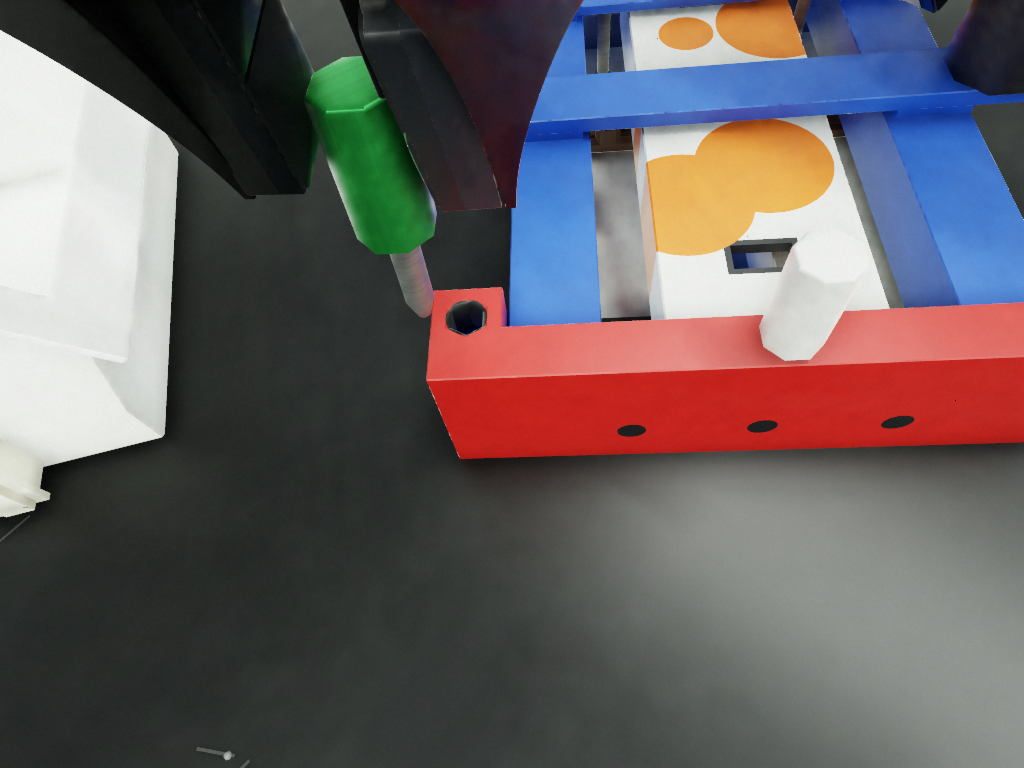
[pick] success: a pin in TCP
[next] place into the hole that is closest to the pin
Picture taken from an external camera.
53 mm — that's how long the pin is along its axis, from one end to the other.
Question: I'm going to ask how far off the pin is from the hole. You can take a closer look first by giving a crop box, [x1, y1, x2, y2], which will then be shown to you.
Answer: [310, 180, 530, 400]
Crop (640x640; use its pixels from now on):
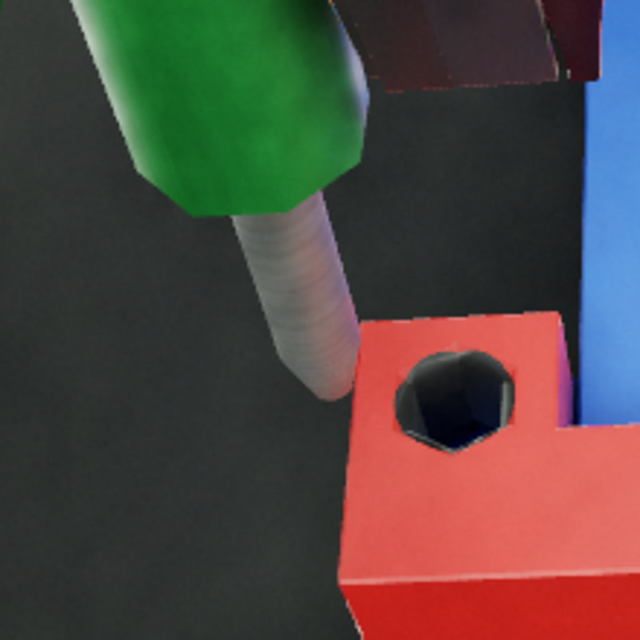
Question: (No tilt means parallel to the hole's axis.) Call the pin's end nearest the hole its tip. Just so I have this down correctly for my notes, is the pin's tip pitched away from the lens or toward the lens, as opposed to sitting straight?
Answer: Toward
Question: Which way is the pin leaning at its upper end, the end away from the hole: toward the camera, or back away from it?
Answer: Back away from it
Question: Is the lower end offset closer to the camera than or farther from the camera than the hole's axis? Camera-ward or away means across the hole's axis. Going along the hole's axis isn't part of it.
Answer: Closer
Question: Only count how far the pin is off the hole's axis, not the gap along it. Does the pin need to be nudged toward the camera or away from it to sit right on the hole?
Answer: Away from it
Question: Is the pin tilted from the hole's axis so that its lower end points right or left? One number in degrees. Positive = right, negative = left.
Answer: -2
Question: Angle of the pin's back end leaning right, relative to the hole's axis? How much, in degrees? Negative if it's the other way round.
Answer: 2
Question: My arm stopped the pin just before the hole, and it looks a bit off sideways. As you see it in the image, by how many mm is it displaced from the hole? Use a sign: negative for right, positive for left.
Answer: +8.4 mm
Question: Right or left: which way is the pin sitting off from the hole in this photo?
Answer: left
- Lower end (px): (333, 386)
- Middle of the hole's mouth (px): (455, 397)
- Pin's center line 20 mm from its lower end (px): (271, 189)
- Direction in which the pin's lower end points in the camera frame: [0.09, 0.55, 0.83]
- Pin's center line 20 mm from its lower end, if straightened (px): (267, 204)
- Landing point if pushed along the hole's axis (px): (351, 436)
